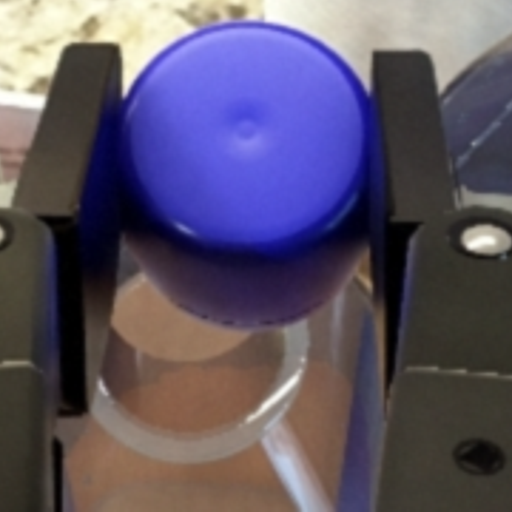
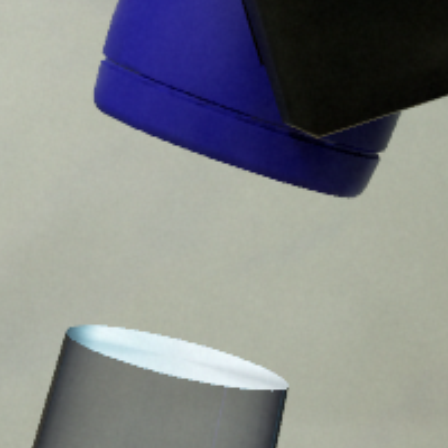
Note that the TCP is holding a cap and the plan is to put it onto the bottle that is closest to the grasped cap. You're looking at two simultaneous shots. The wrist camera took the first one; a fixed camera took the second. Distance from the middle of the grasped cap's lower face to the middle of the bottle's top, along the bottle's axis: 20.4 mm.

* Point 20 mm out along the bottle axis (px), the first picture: x=183, y=197

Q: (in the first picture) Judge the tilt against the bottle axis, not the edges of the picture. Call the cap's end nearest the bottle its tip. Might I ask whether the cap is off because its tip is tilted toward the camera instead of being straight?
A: No

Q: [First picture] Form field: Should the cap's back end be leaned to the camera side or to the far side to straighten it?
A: The back end should be leaned 6° to the far side.
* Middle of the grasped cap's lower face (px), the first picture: x=249, y=211
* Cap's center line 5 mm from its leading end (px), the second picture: x=241, y=104
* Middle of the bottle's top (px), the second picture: x=177, y=356
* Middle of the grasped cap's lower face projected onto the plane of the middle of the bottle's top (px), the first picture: x=247, y=290

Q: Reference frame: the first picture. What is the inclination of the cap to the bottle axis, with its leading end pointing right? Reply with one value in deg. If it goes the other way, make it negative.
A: 2

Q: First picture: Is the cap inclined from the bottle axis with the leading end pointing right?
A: Yes
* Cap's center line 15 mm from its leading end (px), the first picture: x=247, y=157
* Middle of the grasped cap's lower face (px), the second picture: x=225, y=150
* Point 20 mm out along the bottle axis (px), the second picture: x=224, y=162
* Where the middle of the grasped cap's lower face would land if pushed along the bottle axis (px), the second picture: x=178, y=344
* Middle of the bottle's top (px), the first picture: x=187, y=275

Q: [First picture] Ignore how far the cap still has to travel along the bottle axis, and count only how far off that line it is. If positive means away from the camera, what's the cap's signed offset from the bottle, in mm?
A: -2 mm
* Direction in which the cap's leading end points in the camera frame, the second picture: [-0.32, 0.94, 0.14]
